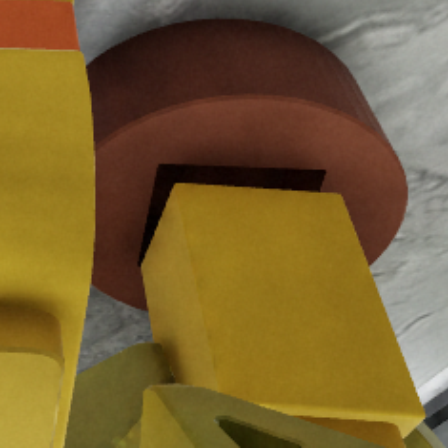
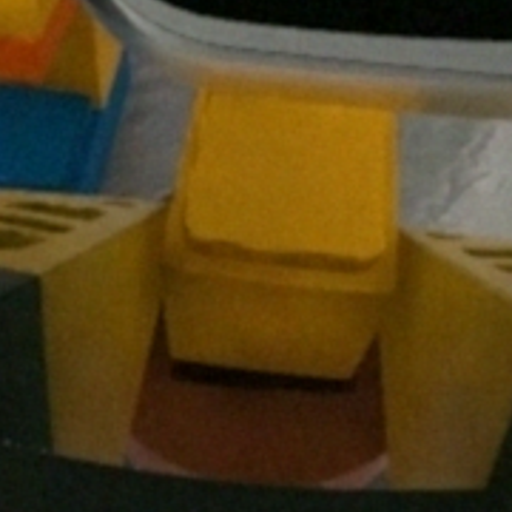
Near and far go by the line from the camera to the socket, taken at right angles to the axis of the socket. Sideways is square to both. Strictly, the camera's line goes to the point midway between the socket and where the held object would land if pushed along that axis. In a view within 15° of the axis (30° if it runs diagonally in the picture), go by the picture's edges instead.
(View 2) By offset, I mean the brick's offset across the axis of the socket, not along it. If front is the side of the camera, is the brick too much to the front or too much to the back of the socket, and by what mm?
Too much to the back, 2 mm.
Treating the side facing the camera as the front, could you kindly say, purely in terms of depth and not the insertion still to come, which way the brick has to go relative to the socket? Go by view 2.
Toward the front
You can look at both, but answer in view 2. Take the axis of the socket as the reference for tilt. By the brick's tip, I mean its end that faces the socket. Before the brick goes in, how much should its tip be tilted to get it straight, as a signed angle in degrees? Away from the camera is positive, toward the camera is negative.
-6.9°
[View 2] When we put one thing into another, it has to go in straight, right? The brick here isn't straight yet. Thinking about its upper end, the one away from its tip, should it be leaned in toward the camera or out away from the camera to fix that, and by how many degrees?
Out away from the camera, 6.9 degrees.
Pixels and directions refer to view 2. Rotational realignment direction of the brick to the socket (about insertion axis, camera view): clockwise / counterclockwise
counterclockwise
